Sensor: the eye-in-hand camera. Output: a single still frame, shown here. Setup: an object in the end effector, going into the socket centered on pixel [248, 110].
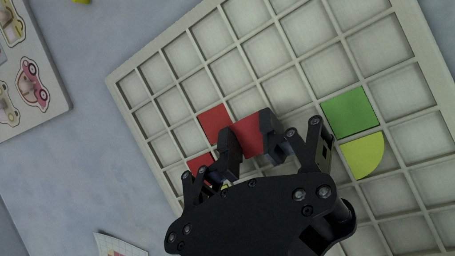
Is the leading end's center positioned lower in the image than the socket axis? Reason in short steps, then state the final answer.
Leading end at [254, 134], socket at [248, 110]
Gap along the axis ≈ 14.7 mm
Pushed straight in, it lands at [261, 128]
Its miss has a component of 16.7 px toward the bottom of the picture
Scale that way ≈ 1.36 px/mm
Offset = 16.7 / 1.36 = 12.3 mm
Answer: yes
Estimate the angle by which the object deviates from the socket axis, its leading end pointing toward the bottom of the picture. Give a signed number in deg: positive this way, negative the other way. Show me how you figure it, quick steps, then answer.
Leading end at [254, 134]
10 mm back along its center line: [250, 137]
If it were straight, that would be at [249, 138]
The difference has a component of 0.8 px toward the top of the picture
At about 1.5 px/mm, that's 0.8 / 1.5 = 0.5 mm
Its rear end leans asin(0.5 / 10) = 3° that way, so its leading end points toward the bottom of the picture
Answer: 3
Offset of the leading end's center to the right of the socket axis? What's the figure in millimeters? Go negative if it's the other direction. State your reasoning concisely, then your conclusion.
Leading end at [254, 134], socket at [248, 110]
Gap along the axis ≈ 14.7 mm
Pushed straight in, it lands at [261, 128]
Its miss has a component of 13.4 px to the right
Scale that way ≈ 1.35 px/mm
Offset = 13.4 / 1.35 = 9.9 mm
Answer: 9.9
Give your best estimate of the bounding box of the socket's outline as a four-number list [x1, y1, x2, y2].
[225, 84, 273, 133]
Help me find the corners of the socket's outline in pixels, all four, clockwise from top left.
[225, 101], [256, 84], [273, 119], [241, 133]
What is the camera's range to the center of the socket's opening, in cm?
19.7 cm
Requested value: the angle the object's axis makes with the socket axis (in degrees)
4
